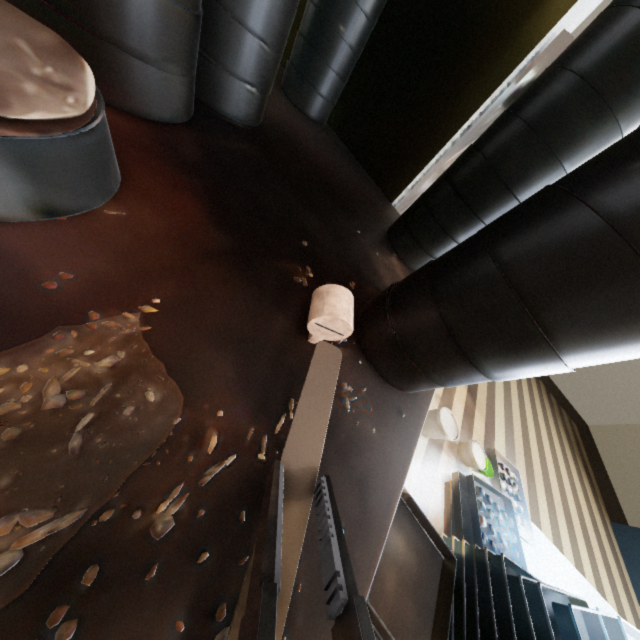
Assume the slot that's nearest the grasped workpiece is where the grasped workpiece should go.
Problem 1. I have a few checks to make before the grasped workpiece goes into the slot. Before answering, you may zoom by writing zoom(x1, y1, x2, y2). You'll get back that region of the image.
zoom(220, 310, 400, 490)
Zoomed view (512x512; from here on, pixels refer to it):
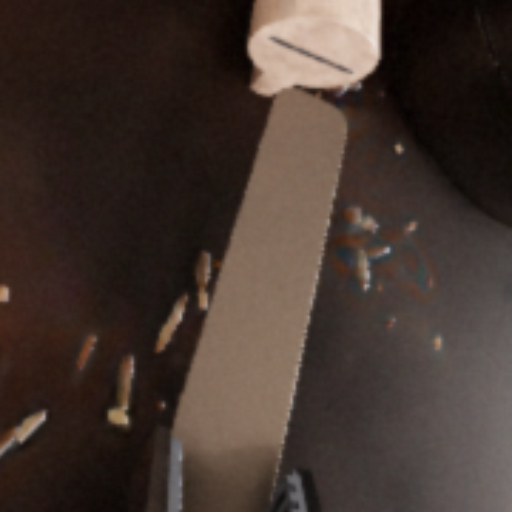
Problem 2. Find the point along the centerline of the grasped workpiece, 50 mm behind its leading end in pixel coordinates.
(277, 246)
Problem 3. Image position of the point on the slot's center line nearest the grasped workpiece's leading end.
(308, 93)
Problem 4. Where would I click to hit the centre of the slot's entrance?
(312, 55)
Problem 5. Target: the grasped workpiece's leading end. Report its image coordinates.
(315, 97)
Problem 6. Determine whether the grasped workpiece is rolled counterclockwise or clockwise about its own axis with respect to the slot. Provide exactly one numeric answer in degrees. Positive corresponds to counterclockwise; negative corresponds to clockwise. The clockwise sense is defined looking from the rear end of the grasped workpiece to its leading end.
+5
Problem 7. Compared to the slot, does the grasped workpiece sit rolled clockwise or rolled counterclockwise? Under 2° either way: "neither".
Counterclockwise
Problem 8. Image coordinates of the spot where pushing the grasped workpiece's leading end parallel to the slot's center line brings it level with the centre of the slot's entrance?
(318, 60)
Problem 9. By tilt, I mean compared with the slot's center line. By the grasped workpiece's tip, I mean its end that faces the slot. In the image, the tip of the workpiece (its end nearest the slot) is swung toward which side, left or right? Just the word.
right
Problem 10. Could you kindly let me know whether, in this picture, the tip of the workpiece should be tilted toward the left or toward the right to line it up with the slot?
The tip should be tilted toward the left.
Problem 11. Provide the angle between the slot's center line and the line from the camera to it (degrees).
58°
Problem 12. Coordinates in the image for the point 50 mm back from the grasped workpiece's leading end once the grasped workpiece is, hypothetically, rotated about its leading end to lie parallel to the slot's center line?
(302, 251)
